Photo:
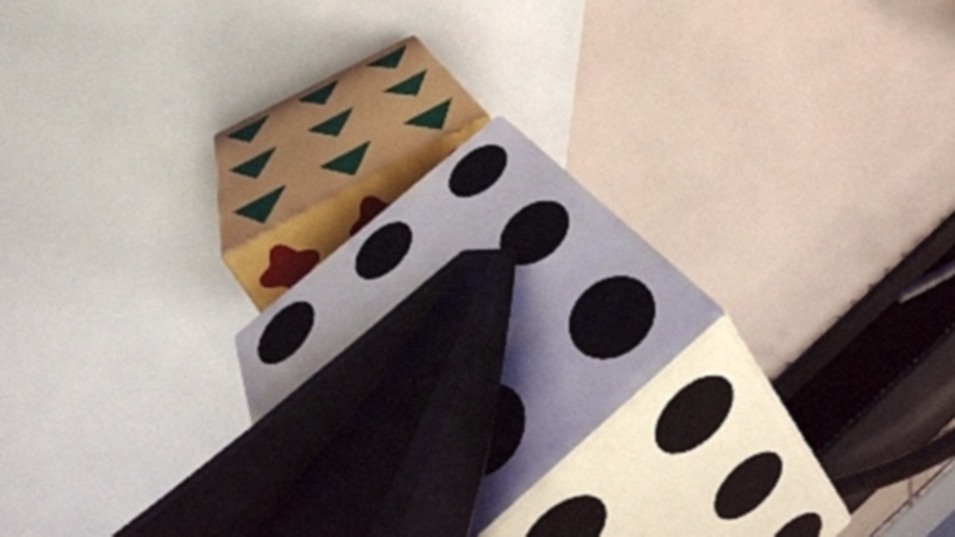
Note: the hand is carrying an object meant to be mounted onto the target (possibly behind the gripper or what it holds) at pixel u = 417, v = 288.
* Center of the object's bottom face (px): x=456, y=311
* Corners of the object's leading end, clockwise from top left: x=229, y=334, x=498, y=109, x=631, y=294, x=420, y=480
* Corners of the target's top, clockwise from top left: x=217, y=257, x=490, y=113, x=575, y=314, x=351, y=444
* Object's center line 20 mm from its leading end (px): x=501, y=384
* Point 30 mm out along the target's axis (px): x=462, y=388
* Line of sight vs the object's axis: 43.5°
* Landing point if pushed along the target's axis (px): x=431, y=263

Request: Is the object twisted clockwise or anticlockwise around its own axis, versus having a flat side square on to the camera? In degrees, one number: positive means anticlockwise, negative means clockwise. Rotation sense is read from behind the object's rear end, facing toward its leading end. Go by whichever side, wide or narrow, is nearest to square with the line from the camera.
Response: 8.7

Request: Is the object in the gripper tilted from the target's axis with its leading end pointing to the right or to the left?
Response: Left

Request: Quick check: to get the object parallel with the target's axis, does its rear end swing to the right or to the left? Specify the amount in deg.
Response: Left, 3.7°

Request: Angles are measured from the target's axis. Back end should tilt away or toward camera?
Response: toward

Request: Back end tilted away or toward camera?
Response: away

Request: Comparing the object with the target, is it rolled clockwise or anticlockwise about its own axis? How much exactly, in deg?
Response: Anticlockwise, 11.9°

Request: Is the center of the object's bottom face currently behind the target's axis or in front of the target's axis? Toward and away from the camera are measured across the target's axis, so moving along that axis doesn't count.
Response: In front

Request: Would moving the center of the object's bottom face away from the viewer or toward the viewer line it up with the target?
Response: Away

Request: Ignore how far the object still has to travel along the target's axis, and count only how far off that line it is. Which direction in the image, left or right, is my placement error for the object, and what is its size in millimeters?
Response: Right, 4.9 mm

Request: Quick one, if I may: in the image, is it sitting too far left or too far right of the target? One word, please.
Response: right
